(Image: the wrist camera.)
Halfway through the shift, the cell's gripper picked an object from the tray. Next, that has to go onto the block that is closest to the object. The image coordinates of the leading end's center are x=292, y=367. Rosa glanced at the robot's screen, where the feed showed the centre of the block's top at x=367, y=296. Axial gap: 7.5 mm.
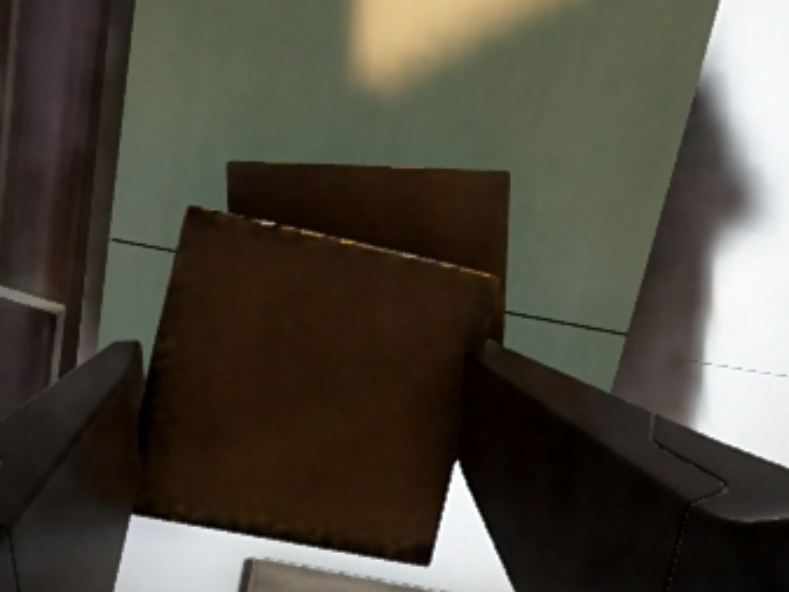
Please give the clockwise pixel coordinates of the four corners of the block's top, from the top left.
x=223, y=161, x=514, y=152, x=503, y=426, x=234, y=427

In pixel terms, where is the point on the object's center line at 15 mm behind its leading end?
x=299, y=408

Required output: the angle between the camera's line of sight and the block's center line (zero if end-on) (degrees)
17 degrees

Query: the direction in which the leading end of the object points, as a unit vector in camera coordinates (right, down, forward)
[0.00, -0.22, 0.98]

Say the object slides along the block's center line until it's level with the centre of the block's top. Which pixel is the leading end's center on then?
x=292, y=351

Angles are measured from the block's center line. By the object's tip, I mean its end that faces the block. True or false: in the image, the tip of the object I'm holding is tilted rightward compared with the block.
False

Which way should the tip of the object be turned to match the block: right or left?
Right

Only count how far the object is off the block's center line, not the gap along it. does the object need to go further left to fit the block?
no

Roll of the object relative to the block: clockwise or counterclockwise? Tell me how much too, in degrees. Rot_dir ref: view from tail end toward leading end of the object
Clockwise, 15 degrees

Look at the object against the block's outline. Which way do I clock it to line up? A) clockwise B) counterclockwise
B

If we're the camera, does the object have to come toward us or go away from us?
toward us

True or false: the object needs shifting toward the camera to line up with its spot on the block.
True

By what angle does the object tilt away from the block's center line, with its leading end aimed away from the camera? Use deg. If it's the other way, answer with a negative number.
-2

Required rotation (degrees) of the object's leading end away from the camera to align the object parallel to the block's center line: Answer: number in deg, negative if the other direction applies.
2

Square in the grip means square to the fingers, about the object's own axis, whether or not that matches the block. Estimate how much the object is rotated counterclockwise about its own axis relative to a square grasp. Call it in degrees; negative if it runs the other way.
-15
